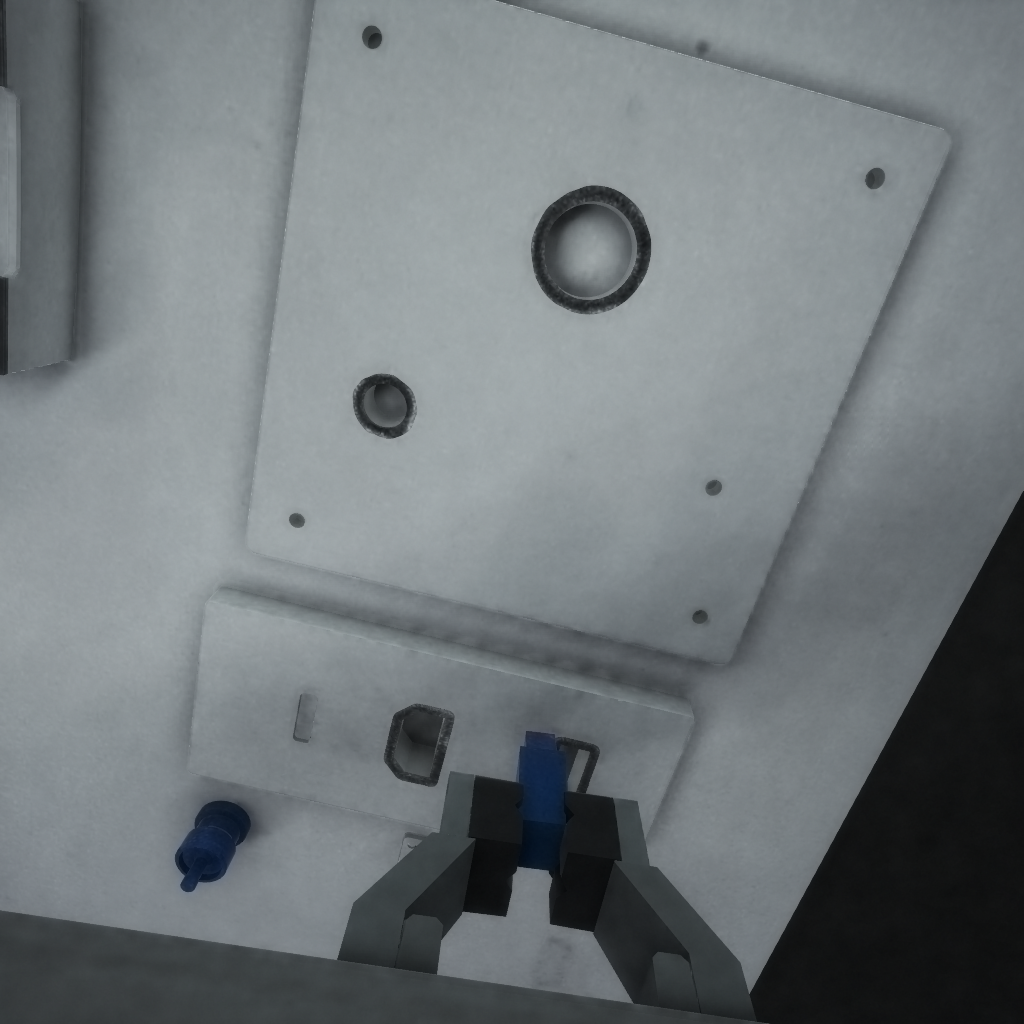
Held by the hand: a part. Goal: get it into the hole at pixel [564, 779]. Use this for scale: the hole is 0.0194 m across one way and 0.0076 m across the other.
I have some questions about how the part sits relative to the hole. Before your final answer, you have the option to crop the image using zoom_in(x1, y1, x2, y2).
zoom_in(380, 600, 710, 930)
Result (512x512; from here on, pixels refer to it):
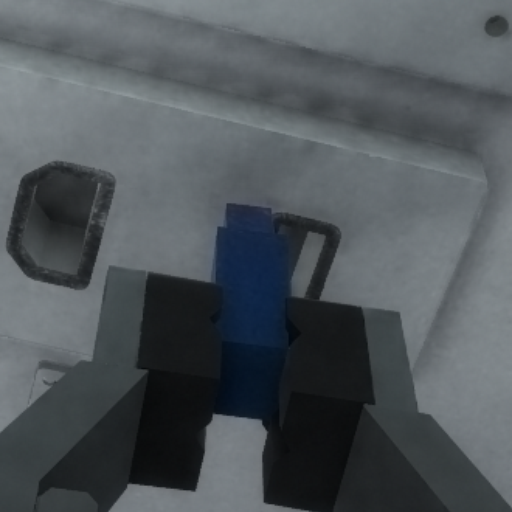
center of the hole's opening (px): [286, 278]
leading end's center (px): [240, 262]
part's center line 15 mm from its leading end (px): [243, 324]
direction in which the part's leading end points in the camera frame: [0.01, -0.18, 0.98]
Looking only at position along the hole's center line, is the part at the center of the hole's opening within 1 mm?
no
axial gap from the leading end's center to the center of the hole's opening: 12.0 mm
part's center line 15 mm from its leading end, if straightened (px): [239, 342]
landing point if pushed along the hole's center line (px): [241, 208]
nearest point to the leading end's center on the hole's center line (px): [289, 336]
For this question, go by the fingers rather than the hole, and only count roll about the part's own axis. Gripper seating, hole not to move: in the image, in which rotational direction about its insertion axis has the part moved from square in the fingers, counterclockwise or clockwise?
Counterclockwise
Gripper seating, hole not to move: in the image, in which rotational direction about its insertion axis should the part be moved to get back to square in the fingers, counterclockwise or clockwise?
Clockwise
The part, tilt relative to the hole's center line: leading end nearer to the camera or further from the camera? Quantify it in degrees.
further, 10.5 degrees
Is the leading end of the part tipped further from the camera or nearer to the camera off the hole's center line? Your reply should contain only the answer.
further
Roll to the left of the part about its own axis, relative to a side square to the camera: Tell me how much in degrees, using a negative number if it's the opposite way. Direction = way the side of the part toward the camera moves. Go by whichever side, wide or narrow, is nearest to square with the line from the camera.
-9.8
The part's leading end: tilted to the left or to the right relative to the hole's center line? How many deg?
left, 2.2 degrees
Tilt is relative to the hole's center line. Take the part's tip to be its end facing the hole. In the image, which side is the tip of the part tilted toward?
Left
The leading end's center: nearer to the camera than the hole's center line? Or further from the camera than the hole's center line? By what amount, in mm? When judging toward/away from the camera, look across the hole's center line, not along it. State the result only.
nearer, 13.4 mm
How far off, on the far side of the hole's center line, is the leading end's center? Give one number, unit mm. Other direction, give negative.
-13.4
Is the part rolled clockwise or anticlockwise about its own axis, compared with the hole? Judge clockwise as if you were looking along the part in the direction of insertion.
anticlockwise
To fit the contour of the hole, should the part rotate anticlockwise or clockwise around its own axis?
clockwise
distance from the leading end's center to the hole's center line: 15.0 mm
